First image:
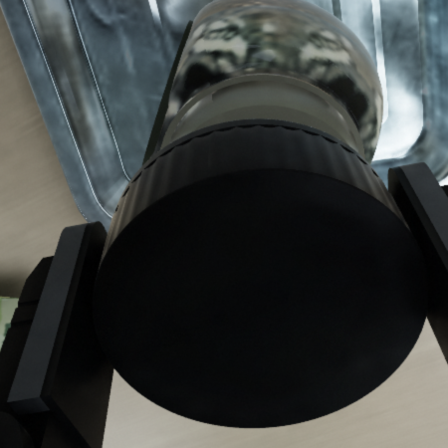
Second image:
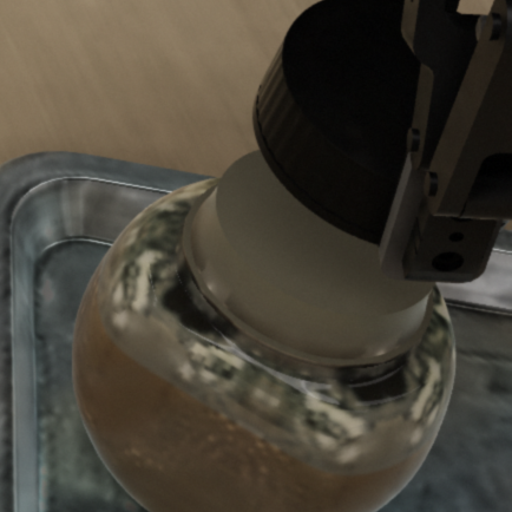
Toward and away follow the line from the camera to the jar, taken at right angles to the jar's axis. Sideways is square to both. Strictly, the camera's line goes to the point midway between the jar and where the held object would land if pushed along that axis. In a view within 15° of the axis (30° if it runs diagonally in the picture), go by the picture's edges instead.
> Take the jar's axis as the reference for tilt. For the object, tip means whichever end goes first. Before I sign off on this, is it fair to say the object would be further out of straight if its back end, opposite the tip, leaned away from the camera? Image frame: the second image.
No
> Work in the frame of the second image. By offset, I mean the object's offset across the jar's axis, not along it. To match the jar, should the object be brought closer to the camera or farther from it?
Closer
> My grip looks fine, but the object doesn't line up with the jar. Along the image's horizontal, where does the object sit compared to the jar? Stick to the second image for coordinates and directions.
To the right of it.
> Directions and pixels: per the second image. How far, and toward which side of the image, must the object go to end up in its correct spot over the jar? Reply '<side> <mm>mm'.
left 3mm
